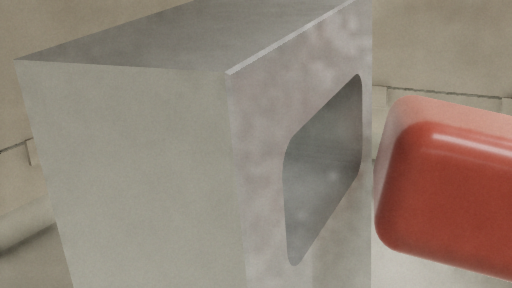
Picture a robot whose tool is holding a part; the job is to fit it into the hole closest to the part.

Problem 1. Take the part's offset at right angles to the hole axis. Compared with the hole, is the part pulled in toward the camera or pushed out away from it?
Pushed out

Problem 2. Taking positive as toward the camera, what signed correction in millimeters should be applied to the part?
+11.5 mm

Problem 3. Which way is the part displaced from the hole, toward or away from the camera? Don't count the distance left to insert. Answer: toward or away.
away

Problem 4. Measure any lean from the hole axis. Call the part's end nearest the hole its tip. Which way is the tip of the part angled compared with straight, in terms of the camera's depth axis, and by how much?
Toward the camera, 17°

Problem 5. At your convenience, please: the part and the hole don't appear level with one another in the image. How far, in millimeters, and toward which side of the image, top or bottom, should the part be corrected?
Toward the bottom, 2.8 mm

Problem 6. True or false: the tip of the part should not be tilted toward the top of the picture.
True

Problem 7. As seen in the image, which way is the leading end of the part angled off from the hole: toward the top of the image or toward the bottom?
top

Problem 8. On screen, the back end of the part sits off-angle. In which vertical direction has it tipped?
Down
